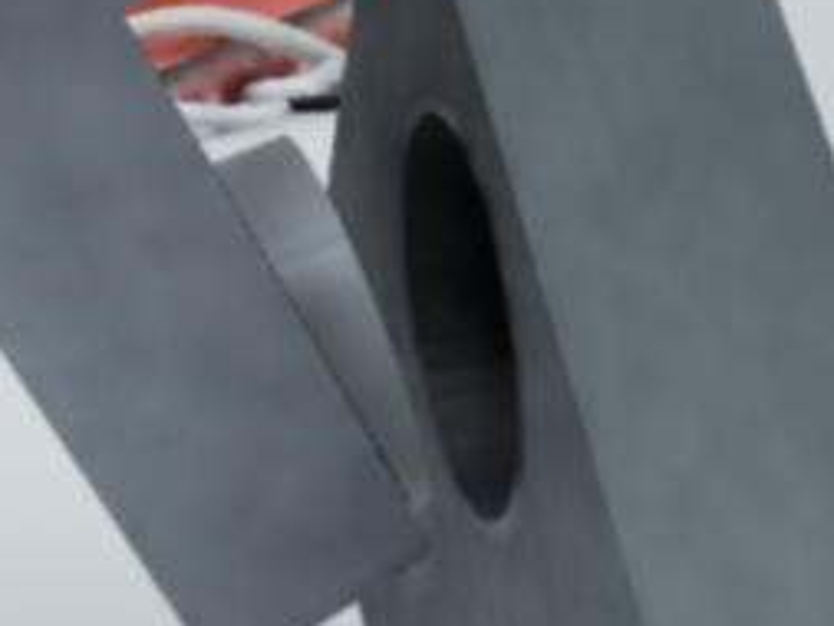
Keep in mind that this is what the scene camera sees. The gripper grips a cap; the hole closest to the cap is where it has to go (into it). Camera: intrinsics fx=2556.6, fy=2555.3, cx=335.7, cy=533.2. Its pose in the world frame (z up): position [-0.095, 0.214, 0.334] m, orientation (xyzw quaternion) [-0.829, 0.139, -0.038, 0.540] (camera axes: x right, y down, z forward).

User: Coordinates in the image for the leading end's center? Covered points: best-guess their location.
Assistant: (354, 321)
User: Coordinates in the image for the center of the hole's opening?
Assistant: (457, 319)
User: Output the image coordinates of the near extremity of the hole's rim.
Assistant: (508, 311)
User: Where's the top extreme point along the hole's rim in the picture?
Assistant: (425, 112)
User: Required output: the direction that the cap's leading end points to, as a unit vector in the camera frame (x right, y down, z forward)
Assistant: [0.93, -0.37, 0.08]
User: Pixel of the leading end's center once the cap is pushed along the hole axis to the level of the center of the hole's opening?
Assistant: (444, 307)
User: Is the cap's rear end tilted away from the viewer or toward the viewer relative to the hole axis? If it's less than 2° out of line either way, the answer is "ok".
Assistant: away
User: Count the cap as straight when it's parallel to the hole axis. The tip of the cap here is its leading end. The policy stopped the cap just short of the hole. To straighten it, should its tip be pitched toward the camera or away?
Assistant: Its tip should be pitched away from the camera.
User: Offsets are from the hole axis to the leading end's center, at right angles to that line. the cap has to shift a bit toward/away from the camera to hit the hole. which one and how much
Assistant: toward, 3.1 mm
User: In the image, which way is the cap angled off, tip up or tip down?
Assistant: Tip up
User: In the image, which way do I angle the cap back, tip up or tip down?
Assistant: Tip down
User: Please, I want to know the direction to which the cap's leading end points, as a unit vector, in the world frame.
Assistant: [0.98, -0.04, 0.22]
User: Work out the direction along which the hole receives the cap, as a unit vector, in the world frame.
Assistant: [1.00, -0.05, 0.00]
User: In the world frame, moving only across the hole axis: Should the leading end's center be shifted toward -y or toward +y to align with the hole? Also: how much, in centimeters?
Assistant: -y, 0.32 cm
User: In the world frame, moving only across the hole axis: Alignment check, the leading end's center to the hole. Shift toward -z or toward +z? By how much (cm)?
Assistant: +z, 0.02 cm
